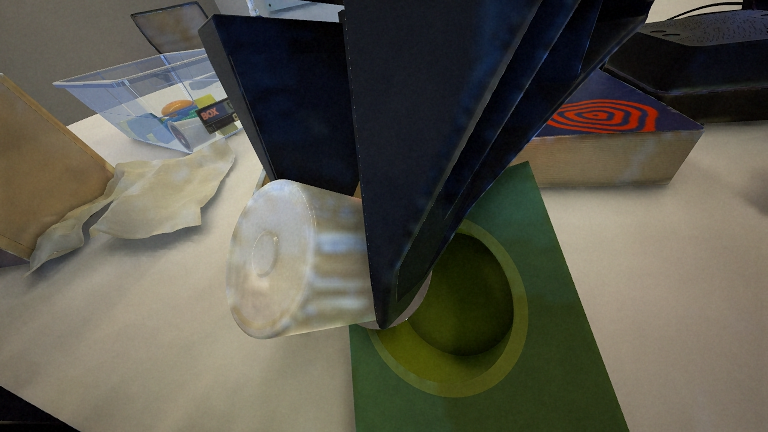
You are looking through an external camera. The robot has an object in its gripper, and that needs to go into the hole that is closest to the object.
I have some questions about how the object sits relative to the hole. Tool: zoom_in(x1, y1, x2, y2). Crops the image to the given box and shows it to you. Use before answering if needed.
zoom_in(150, 12, 570, 432)
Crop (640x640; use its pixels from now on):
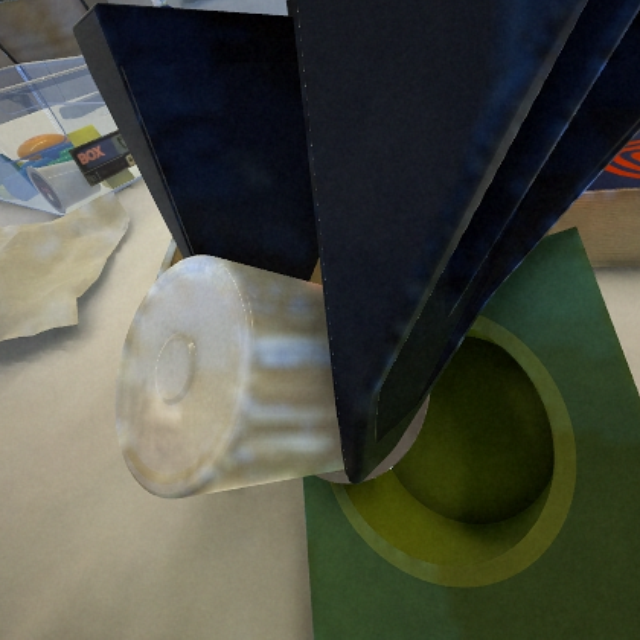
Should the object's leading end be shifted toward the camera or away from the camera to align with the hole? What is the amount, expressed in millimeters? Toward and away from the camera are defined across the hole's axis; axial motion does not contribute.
21.1 mm toward
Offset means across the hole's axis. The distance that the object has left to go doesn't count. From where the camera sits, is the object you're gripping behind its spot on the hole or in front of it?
Behind
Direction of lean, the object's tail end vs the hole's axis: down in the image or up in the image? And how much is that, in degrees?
0°
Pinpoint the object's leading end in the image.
(338, 376)
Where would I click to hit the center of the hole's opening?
(423, 431)
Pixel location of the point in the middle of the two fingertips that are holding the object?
(303, 402)
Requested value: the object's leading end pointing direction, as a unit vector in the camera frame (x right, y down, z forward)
[0.54, 0.19, 0.82]
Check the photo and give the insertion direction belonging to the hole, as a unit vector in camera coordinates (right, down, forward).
[0.52, 0.20, 0.83]
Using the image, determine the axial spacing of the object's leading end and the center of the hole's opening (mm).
2.6
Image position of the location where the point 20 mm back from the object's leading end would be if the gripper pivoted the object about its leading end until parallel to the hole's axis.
(285, 372)
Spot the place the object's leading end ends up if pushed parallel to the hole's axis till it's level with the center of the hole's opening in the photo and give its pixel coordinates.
(344, 377)
